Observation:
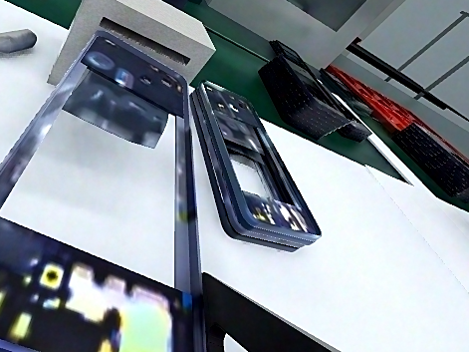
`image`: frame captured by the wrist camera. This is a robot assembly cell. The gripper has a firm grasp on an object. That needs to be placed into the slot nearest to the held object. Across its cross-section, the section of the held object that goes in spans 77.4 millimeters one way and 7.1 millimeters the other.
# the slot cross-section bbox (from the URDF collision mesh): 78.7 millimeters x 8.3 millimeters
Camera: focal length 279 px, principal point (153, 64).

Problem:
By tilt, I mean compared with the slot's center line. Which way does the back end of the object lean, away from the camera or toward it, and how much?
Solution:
Toward the camera, 6.4 degrees.
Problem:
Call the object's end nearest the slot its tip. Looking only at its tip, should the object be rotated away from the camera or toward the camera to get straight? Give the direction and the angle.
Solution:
Toward the camera, 6.4°
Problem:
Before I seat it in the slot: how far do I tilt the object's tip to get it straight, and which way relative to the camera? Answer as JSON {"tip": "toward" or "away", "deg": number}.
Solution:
{"tip": "toward", "deg": 6.4}
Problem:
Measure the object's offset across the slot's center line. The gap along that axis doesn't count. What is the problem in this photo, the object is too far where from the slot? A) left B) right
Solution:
A
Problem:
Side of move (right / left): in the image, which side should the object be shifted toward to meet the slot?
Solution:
Right
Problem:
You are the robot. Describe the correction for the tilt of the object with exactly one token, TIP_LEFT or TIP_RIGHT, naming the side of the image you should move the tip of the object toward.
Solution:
TIP_LEFT
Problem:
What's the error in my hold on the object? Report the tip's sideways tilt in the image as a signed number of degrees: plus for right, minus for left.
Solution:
8.2°
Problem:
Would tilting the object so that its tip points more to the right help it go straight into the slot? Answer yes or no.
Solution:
no
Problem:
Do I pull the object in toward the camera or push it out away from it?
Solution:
Pull it in toward the camera, 3.8 mm.
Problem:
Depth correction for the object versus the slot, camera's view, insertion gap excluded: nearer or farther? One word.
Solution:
nearer
